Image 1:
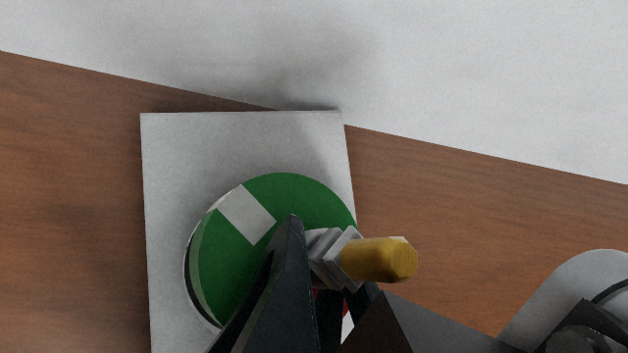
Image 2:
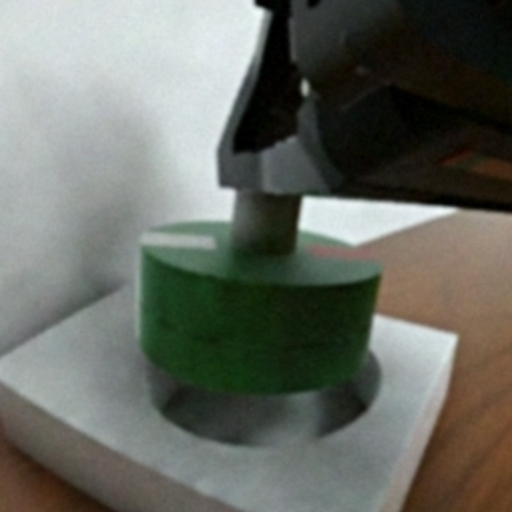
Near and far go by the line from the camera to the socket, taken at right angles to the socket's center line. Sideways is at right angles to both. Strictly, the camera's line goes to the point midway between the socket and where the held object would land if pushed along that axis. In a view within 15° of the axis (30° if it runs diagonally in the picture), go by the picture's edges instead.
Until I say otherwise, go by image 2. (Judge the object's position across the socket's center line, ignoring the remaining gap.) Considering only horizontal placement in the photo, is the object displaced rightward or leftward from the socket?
It's displaced leftward.

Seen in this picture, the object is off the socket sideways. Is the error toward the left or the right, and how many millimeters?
Toward the left, 3 mm

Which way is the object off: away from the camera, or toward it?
away

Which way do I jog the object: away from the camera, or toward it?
toward

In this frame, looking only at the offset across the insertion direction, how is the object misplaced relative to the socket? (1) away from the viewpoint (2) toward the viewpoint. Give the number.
1

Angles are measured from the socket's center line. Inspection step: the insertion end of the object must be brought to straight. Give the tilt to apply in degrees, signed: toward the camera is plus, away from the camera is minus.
-6°

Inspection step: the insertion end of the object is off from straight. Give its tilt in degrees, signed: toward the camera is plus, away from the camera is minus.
6°

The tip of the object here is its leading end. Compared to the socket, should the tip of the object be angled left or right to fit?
Right.

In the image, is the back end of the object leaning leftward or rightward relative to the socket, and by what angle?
Rightward, 5°
